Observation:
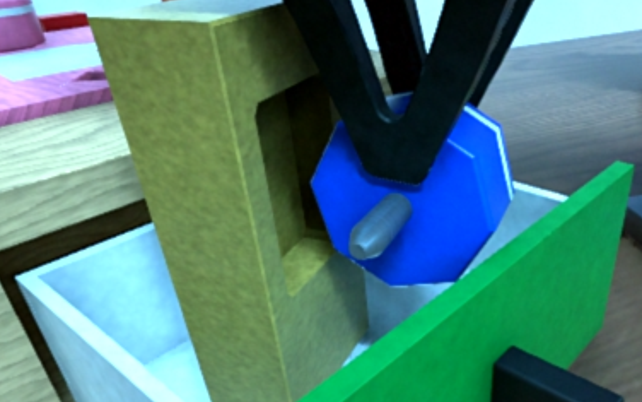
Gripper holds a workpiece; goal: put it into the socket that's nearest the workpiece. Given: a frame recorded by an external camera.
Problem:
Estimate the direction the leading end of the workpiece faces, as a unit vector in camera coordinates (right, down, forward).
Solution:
[-0.90, 0.08, 0.42]
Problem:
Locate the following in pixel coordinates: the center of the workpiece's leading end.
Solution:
(342, 199)
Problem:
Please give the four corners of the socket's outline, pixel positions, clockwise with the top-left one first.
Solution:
(252, 105), (326, 68), (345, 241), (289, 301)
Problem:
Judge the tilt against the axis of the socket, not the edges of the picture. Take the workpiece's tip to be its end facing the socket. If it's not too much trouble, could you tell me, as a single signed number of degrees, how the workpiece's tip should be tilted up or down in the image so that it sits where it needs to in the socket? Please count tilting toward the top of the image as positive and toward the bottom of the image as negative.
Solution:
+14°
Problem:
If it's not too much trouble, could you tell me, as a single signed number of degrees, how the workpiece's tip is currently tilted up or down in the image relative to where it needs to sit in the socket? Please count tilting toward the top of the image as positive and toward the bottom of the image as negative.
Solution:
-14°
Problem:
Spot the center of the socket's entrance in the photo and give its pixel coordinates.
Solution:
(307, 185)
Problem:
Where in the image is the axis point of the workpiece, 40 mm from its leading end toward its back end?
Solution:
(482, 178)
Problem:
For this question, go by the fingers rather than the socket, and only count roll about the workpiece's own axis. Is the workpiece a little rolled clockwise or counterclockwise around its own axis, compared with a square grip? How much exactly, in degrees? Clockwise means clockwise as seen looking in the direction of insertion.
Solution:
Clockwise, 1 degree
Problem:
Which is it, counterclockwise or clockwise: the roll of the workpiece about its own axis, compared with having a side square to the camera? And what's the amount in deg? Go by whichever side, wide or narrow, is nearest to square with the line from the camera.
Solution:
Counterclockwise, 18 degrees
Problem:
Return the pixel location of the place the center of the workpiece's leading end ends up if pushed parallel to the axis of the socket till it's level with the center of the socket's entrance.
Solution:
(332, 197)
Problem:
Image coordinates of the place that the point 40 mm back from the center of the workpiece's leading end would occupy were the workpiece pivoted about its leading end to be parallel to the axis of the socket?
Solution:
(485, 220)
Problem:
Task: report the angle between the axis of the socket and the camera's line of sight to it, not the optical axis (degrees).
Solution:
60 degrees
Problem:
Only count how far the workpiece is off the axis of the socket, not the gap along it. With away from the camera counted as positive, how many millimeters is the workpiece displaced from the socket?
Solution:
13.8 mm
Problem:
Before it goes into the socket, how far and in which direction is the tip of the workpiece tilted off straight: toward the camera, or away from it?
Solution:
6° away from the camera
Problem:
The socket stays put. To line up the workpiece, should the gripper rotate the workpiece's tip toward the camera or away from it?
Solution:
Rotate the tip 6° toward the camera.
